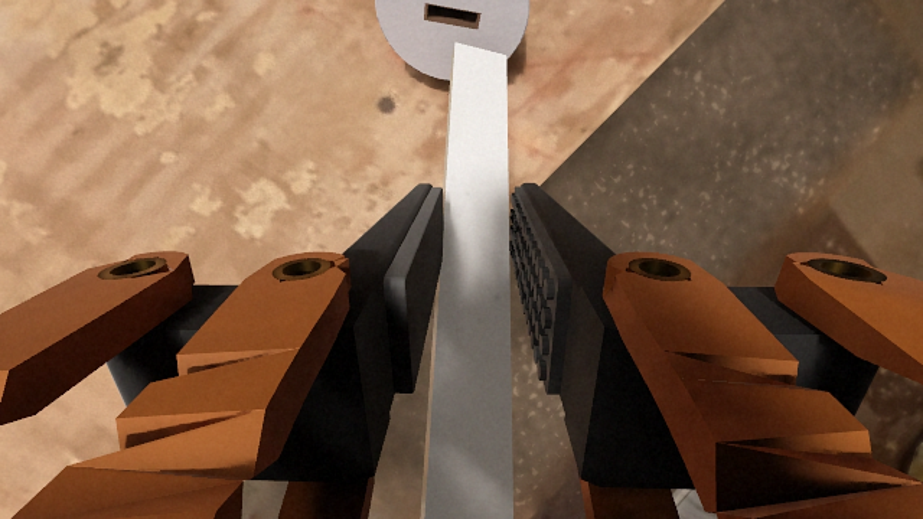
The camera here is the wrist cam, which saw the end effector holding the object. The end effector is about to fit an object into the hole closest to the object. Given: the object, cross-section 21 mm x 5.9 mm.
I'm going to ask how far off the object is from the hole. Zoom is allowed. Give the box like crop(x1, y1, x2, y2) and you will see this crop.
crop(350, 0, 630, 280)
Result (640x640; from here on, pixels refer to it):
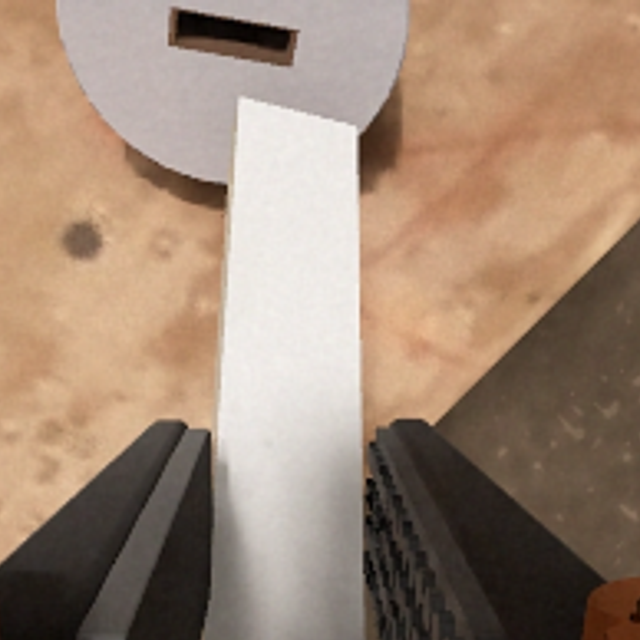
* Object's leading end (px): [294, 126]
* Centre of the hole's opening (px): [232, 38]
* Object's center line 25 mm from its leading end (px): [291, 233]
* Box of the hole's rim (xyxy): [174, 9, 292, 65]
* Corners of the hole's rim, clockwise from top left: [176, 9], [292, 30], [285, 65], [174, 45]
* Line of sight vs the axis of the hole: 33 degrees
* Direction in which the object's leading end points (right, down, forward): [0.04, -0.92, 0.40]
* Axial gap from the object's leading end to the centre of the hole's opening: 26.8 mm
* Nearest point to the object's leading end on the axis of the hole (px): [224, 134]
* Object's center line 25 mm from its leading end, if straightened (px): [289, 231]
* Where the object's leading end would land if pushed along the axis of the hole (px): [297, 29]
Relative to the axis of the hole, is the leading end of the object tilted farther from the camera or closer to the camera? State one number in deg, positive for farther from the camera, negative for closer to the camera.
-1
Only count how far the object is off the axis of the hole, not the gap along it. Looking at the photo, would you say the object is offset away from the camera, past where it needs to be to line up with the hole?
No
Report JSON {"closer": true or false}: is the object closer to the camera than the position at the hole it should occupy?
{"closer": true}
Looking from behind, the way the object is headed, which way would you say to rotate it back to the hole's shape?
Counterclockwise.
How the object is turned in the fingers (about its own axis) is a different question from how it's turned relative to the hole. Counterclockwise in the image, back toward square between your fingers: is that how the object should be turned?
Yes
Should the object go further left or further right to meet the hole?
left
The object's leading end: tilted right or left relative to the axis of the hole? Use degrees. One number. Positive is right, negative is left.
-1
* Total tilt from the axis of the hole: 1 degree
